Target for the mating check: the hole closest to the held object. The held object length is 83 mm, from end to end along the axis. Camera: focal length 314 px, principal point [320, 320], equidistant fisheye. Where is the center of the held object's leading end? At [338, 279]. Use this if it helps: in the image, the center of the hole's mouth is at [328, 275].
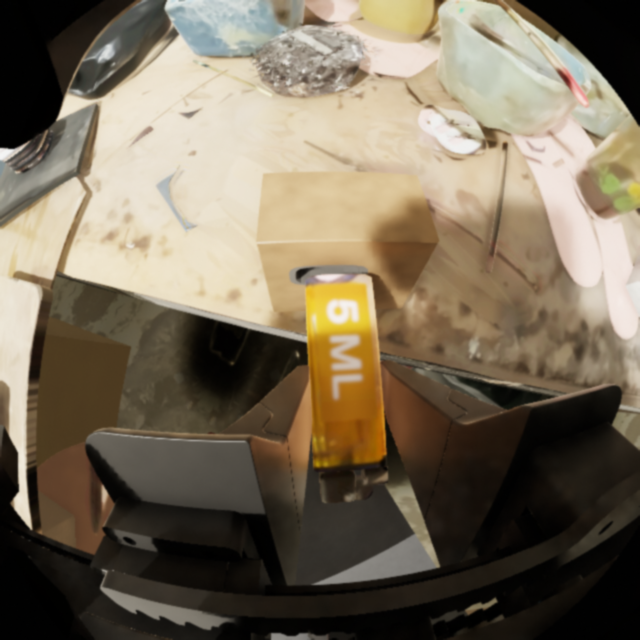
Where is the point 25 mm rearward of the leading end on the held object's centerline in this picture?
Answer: [342, 341]
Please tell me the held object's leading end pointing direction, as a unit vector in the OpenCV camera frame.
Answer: [-0.05, -0.96, 0.27]
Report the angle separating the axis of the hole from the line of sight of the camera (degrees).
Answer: 58
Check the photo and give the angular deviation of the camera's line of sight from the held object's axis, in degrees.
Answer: 67
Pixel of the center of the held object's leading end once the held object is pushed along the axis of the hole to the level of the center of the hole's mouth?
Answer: [337, 266]
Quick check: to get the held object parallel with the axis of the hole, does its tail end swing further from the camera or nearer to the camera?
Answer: Nearer
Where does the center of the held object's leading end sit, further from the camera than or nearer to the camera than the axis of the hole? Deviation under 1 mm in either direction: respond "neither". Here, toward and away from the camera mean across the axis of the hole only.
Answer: Nearer
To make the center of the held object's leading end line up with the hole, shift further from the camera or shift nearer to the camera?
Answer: Further
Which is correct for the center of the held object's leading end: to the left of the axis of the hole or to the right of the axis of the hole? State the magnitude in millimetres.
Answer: 3.7 mm right
